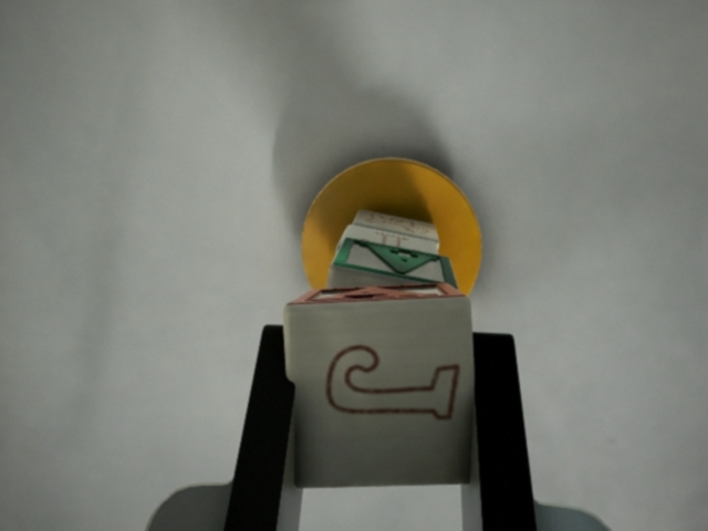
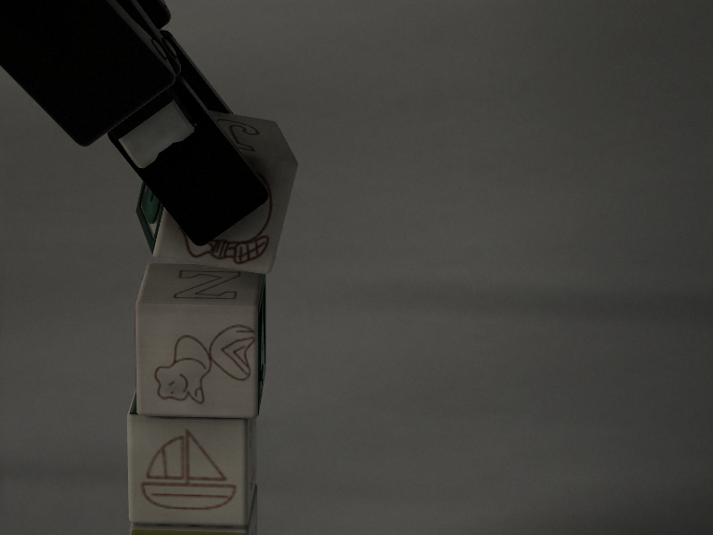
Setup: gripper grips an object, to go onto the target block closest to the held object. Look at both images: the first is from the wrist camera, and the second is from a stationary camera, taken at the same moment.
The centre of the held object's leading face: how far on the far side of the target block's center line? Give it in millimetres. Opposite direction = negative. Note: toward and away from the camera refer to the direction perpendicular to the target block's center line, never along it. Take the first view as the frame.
-0.3

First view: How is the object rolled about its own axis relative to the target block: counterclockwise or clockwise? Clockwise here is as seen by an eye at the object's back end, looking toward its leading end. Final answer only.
Counterclockwise

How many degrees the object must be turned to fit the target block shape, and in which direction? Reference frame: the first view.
14.2° clockwise

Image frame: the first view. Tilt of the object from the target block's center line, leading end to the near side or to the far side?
Far side

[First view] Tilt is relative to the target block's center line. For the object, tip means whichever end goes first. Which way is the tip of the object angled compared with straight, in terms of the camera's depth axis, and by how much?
Away from the camera, 13.1°

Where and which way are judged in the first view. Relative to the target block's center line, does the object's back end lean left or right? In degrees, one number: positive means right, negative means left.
+0.4

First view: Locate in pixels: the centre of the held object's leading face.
(382, 356)

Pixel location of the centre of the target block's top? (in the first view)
(382, 338)

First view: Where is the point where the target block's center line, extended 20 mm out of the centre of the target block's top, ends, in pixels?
(377, 377)

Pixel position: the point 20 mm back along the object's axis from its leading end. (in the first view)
(381, 379)

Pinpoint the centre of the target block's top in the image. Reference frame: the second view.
(201, 283)

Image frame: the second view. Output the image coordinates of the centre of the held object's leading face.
(202, 244)

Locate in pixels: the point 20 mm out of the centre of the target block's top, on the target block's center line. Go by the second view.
(200, 207)

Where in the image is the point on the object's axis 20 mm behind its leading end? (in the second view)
(220, 169)

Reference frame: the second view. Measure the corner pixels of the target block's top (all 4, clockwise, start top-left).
(146, 260), (266, 263), (258, 306), (133, 303)

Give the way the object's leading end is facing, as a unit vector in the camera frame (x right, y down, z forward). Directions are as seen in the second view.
[-0.24, 0.91, 0.33]

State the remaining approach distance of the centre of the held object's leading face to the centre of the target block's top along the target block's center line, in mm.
10.5 mm

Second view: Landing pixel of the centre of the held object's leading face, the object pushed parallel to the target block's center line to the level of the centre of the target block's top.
(202, 283)

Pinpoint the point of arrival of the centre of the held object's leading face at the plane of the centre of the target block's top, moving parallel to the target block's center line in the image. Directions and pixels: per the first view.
(384, 337)

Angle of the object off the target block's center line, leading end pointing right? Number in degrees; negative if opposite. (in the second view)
-13.1

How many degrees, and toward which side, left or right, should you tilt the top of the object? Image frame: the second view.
13.1 degrees, left
